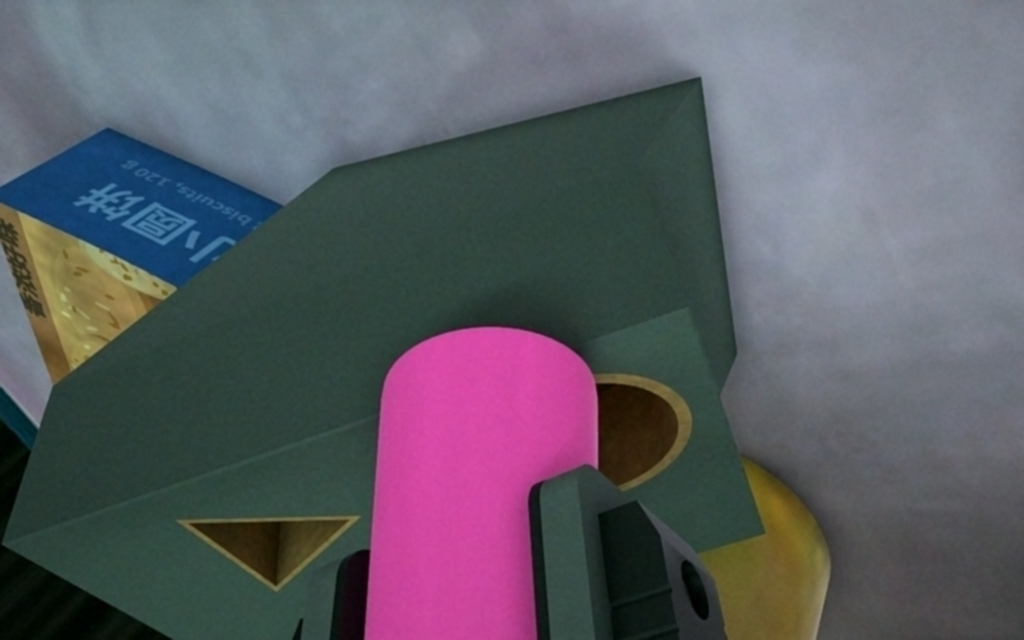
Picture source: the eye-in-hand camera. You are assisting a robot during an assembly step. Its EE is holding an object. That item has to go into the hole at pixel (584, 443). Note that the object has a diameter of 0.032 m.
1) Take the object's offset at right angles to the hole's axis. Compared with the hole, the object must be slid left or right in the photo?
Right

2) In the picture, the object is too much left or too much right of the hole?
Too much left

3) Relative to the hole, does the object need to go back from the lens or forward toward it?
Back from the lens, 25 mm.

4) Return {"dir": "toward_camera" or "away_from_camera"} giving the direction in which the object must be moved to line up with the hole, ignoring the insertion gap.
{"dir": "away_from_camera"}

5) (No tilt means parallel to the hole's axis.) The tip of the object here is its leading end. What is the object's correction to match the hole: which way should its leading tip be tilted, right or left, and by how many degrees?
Left, 6.0 degrees
